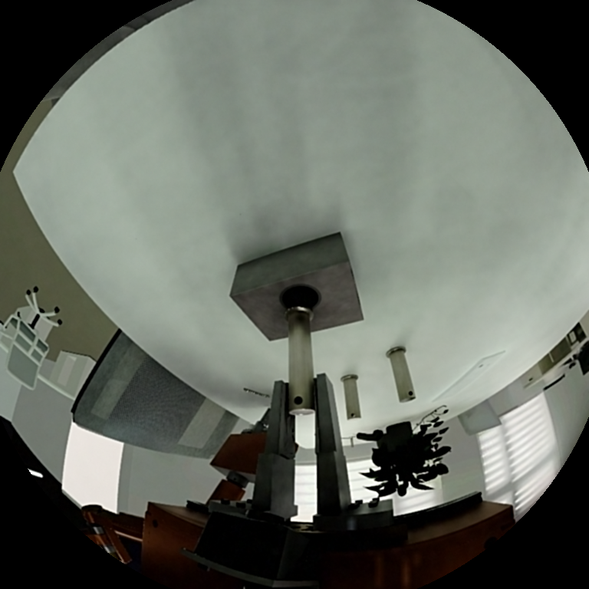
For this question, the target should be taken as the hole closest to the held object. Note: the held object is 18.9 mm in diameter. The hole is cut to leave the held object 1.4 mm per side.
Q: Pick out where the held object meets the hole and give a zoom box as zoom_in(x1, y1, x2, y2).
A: zoom_in(190, 200, 390, 400)
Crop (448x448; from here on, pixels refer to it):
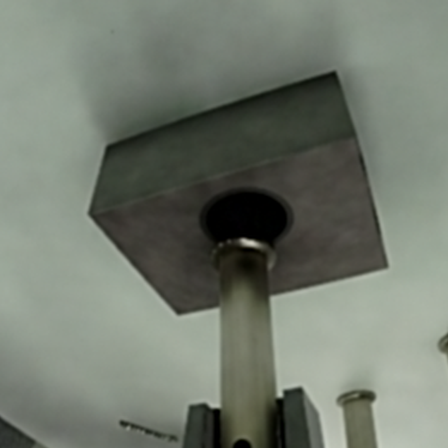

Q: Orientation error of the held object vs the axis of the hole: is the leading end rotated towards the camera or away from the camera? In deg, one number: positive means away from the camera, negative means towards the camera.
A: 1

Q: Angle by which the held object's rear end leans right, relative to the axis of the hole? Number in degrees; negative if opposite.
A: 1

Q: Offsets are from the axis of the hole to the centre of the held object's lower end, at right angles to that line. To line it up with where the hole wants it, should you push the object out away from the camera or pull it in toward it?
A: Pull in

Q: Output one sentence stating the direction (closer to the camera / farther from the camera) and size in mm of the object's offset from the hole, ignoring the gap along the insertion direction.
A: The object is 13.4 mm farther from the camera.
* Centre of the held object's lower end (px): (242, 253)
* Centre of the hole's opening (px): (246, 221)
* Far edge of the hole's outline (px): (247, 246)
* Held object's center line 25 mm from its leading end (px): (246, 328)
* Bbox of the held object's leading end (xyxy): [210, 231, 275, 272]
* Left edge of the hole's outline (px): (206, 222)
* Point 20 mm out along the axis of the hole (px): (248, 283)
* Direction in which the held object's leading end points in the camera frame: [-0.02, -0.72, 0.69]

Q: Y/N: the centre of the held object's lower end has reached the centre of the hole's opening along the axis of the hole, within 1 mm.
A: Yes
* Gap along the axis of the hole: 0.2 mm
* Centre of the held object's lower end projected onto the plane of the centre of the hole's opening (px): (242, 252)
